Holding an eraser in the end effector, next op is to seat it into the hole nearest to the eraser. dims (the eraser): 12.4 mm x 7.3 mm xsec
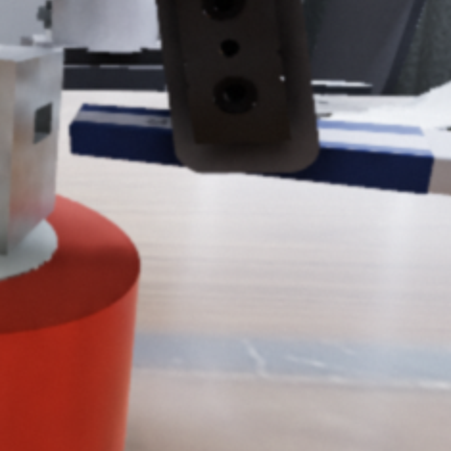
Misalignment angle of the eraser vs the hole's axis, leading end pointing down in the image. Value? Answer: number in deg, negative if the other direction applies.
2
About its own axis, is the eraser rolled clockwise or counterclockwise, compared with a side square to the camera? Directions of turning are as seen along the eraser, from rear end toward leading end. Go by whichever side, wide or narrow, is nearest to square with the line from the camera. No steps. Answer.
Counterclockwise
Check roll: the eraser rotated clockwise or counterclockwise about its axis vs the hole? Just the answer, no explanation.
Counterclockwise
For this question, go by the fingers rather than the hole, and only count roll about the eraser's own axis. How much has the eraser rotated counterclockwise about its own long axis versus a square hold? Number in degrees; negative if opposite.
17
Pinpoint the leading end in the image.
[76, 128]
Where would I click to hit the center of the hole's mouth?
[43, 122]
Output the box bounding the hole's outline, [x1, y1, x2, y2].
[33, 101, 52, 145]
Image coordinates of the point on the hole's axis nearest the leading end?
[77, 127]
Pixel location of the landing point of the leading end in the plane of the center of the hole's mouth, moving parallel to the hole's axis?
[41, 123]
